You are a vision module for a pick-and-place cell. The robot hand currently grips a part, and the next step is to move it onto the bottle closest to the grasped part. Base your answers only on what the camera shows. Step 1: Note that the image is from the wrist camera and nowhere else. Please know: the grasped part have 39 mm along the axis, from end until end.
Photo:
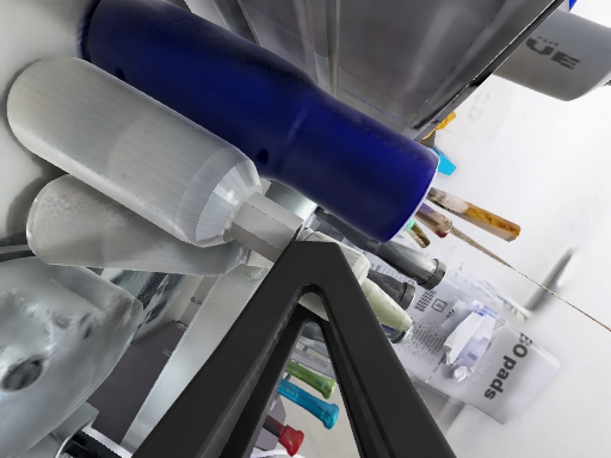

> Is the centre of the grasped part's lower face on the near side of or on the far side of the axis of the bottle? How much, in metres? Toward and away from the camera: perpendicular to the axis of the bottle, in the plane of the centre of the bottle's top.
Hard to tell from this view: somewhere between 0.014 m to the near side and 0.004 m to the far side. A closer look or another angle would help.
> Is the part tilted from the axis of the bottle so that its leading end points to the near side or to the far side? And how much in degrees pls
15° to the far side
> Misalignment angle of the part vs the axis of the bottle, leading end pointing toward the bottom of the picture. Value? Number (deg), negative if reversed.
2
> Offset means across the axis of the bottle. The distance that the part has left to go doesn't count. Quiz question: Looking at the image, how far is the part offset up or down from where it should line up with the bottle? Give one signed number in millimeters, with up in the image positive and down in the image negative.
-4 mm
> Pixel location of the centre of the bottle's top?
(291, 242)
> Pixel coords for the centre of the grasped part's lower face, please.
(295, 259)
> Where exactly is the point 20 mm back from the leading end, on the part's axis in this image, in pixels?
(350, 289)
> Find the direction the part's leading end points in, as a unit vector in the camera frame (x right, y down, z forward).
[-0.85, -0.43, 0.31]
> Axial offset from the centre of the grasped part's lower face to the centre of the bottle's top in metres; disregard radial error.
0.004 m
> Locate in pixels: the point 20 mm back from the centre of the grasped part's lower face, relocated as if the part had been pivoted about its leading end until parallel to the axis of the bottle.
(348, 290)
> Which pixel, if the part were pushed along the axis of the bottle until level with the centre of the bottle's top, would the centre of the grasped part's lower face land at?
(285, 252)
